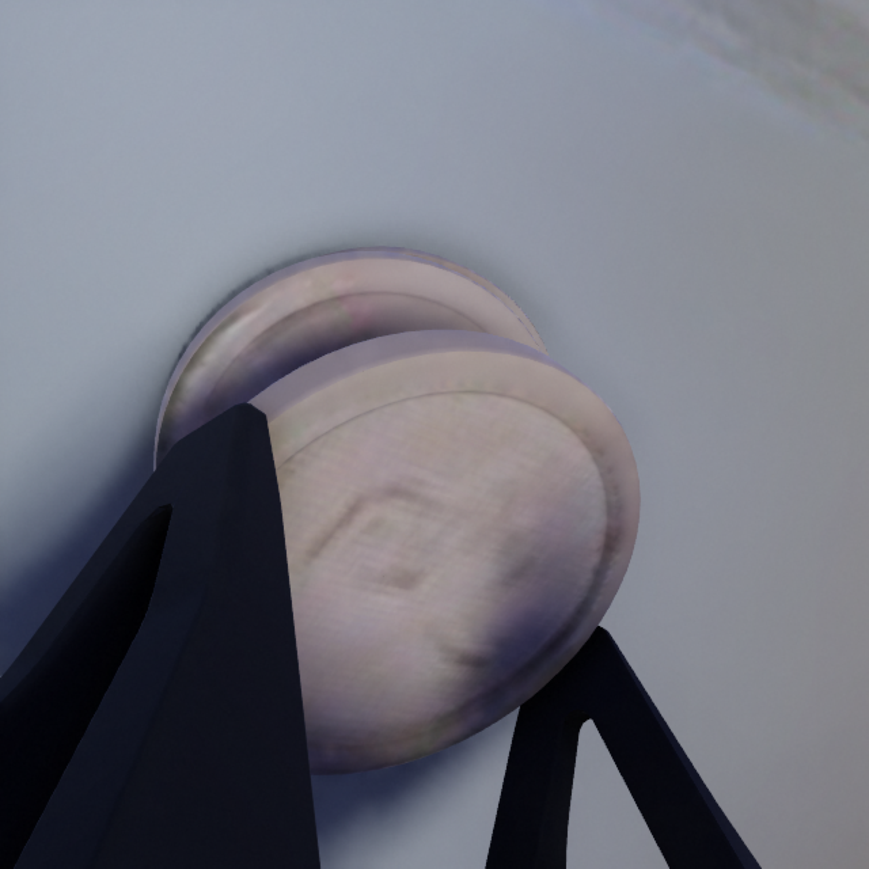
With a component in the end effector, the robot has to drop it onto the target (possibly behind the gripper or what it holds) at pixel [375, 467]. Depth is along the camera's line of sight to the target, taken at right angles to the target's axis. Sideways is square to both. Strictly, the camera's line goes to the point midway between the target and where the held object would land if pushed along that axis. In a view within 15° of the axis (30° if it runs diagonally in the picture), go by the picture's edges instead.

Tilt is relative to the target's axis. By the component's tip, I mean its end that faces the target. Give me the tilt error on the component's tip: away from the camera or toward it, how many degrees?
Toward the camera, 8.8°
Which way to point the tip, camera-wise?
Away from the camera.
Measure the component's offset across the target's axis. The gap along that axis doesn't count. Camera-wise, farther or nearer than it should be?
Farther
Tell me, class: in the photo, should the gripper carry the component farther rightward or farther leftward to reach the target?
It should carry it farther rightward.
